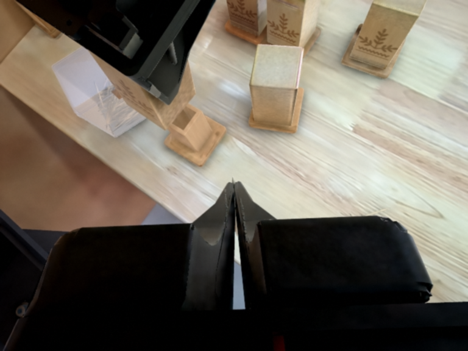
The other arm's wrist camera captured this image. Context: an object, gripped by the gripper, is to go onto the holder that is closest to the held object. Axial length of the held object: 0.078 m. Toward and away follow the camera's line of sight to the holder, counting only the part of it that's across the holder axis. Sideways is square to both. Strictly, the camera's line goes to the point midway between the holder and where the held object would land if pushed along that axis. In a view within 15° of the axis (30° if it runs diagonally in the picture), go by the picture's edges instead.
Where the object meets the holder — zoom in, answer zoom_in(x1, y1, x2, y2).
zoom_in(90, 60, 210, 180)
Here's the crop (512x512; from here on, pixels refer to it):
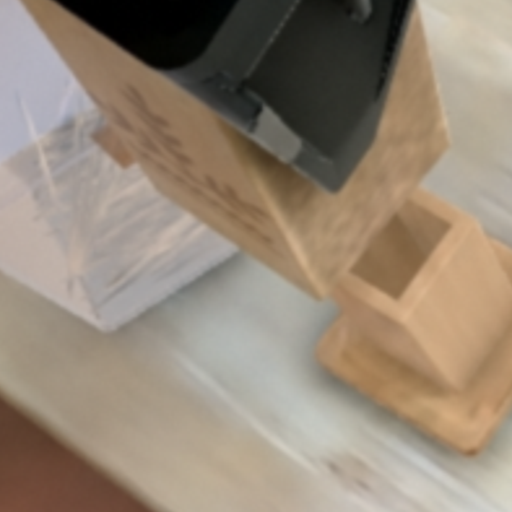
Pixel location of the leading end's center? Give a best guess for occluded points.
(304, 166)
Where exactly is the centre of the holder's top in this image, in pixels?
(386, 239)
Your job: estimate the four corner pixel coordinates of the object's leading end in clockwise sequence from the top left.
(288, 36), (454, 142), (322, 305), (152, 190)
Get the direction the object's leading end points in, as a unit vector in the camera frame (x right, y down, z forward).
[-0.01, 0.25, 0.97]
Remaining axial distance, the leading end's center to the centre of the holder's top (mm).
41 mm
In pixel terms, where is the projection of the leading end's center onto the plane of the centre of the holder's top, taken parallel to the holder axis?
(371, 255)
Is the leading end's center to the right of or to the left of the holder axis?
Left
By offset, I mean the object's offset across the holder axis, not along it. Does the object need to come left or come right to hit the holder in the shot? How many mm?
Right, 5 mm
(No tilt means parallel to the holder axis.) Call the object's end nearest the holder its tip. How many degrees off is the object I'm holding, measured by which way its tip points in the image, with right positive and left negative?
-6.8°
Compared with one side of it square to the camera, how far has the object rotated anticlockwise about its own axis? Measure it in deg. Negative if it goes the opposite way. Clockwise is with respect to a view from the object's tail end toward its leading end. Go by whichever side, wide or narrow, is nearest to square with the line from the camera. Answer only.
+29.4
